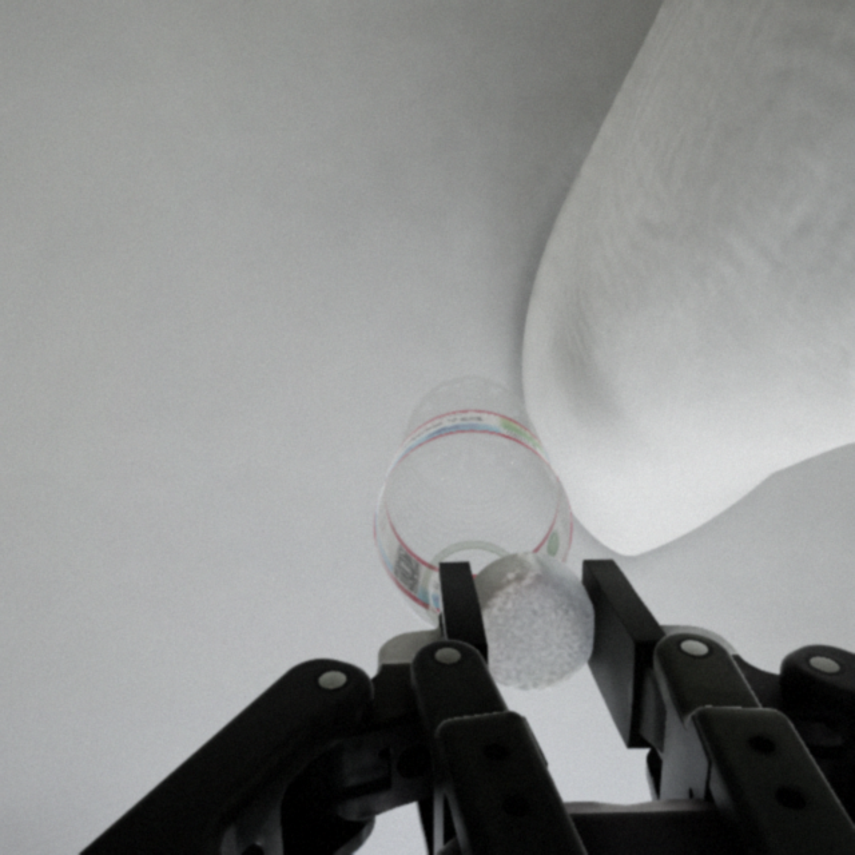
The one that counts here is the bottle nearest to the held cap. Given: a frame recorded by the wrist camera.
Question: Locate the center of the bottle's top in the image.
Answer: (474, 609)
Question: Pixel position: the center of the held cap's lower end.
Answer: (524, 610)
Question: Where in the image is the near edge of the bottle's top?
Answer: (470, 567)
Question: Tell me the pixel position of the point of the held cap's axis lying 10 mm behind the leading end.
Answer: (532, 632)
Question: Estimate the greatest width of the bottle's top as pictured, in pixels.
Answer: 91 px
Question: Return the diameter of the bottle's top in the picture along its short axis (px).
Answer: 83 px
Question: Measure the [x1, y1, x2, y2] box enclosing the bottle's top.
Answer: [429, 567, 520, 651]
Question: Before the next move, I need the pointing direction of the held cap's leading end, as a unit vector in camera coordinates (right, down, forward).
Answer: [-0.04, -0.21, 0.98]
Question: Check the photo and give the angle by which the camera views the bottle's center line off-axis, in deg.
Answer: 26°
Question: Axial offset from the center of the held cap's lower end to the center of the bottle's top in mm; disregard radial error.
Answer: 15 mm
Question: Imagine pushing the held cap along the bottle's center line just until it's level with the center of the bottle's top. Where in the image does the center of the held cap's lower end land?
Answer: (519, 582)
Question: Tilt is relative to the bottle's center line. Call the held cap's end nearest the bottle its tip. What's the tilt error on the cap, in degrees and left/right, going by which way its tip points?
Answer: 5° left
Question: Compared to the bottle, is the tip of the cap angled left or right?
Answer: Left.
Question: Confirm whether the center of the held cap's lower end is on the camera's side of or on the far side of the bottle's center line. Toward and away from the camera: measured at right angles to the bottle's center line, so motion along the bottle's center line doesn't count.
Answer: camera's side
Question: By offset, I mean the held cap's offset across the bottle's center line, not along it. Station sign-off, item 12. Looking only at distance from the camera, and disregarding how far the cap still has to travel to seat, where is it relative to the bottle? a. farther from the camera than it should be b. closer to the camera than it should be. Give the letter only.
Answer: b
